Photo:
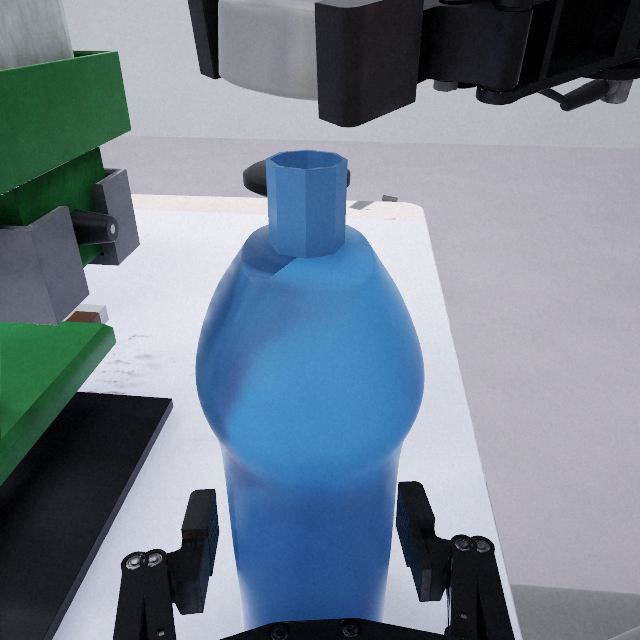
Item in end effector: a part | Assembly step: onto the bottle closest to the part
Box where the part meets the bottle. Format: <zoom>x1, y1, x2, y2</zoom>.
<zoom>200, 0, 430, 230</zoom>
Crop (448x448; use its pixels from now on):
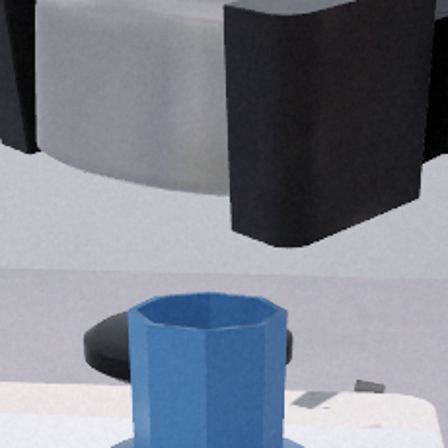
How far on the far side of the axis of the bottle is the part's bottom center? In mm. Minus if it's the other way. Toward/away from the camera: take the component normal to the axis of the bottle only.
-1.6
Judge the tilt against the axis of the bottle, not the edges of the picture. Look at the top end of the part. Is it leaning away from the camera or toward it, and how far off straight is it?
Toward the camera, 4 degrees
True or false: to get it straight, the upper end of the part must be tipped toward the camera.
False
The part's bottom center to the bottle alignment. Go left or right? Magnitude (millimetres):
0.8 mm right
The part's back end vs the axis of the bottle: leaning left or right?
Right
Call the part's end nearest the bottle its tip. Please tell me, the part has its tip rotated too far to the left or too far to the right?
Too far to the left.
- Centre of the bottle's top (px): (207, 310)
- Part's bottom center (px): (198, 159)
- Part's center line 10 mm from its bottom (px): (206, 51)
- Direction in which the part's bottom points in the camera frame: [-0.10, 0.81, 0.57]
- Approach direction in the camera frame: [-0.01, 0.86, 0.51]
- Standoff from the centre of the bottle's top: 16.1 mm
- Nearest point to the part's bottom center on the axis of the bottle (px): (206, 157)
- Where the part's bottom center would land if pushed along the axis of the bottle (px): (200, 313)
